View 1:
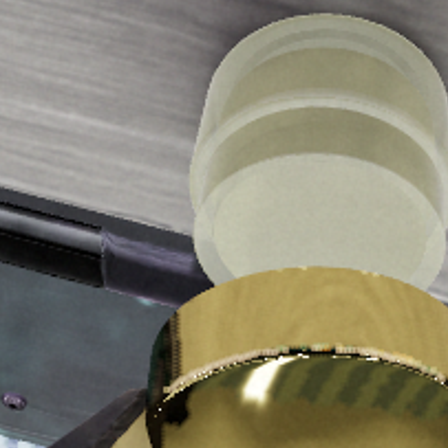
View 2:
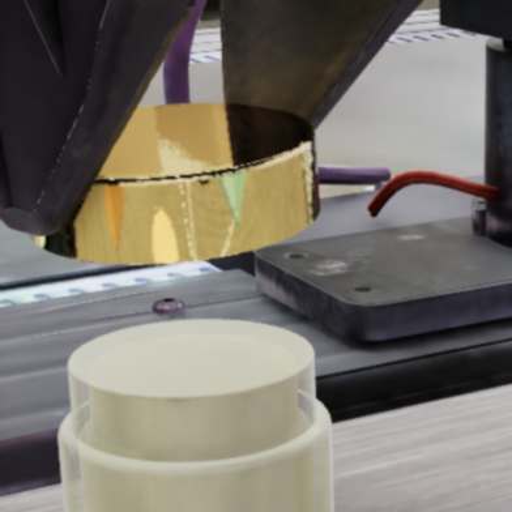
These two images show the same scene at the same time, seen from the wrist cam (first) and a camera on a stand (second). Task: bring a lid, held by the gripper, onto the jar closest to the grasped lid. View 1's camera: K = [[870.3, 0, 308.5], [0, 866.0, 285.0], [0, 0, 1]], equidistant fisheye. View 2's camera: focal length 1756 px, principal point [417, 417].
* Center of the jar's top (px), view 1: [318, 249]
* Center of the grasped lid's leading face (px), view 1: [312, 374]
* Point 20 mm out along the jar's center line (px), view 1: [313, 333]
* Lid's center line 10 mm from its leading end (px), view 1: [313, 423]
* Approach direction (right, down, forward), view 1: [0.06, -0.76, 0.65]
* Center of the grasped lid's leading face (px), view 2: [175, 217]
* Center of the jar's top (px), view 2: [192, 355]
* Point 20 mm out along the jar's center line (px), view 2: [186, 256]
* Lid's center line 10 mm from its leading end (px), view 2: [170, 166]
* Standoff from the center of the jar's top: 27.3 mm
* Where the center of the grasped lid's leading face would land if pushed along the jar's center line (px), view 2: [183, 353]
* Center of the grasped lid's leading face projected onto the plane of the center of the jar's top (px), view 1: [320, 256]
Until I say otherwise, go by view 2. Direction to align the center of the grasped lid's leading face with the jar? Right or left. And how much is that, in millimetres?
1.6 mm right
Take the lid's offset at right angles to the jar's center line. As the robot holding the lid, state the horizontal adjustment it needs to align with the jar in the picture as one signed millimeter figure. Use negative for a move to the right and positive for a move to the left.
-1.6 mm
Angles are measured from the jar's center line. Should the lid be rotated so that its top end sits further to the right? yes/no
yes
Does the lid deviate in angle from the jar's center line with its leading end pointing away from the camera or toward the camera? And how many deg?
2.8° away
